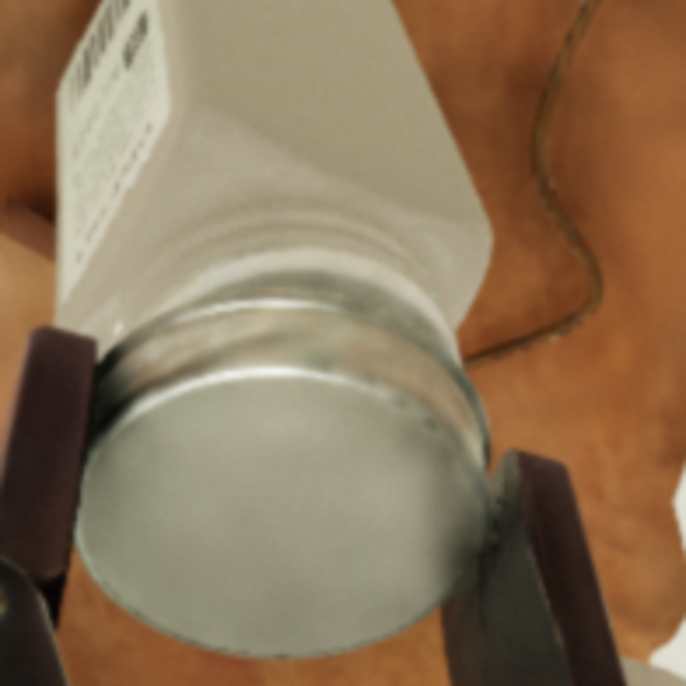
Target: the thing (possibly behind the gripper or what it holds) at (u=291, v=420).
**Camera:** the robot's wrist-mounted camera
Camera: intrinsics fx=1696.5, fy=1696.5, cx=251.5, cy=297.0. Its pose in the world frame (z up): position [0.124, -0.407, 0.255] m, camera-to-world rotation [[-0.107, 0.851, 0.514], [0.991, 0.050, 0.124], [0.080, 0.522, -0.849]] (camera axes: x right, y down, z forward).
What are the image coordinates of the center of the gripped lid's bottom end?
(279, 449)

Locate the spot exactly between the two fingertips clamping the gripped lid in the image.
(273, 443)

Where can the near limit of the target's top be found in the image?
(267, 269)

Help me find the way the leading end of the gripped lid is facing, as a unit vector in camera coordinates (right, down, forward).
[0.03, -0.62, 0.79]

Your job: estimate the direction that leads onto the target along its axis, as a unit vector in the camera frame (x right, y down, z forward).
[-0.08, -0.52, 0.85]

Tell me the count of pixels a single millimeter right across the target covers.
9.1

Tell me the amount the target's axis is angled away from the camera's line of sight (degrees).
36°

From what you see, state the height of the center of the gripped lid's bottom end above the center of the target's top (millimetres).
6 mm

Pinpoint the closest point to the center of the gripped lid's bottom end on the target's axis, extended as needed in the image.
(297, 453)

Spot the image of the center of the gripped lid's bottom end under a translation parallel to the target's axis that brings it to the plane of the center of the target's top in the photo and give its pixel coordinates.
(274, 417)

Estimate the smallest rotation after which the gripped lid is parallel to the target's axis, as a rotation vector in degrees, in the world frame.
[-6, -7, 0]

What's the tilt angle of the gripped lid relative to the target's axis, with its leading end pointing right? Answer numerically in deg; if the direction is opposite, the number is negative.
7

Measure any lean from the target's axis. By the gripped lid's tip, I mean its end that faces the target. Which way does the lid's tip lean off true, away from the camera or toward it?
Toward

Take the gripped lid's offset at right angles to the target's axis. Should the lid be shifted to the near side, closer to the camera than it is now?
No

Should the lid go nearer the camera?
No

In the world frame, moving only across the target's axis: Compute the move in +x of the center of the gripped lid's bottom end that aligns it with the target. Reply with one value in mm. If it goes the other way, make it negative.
0

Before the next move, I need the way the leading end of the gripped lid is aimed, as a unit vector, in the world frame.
[-0.13, 0.10, -0.99]
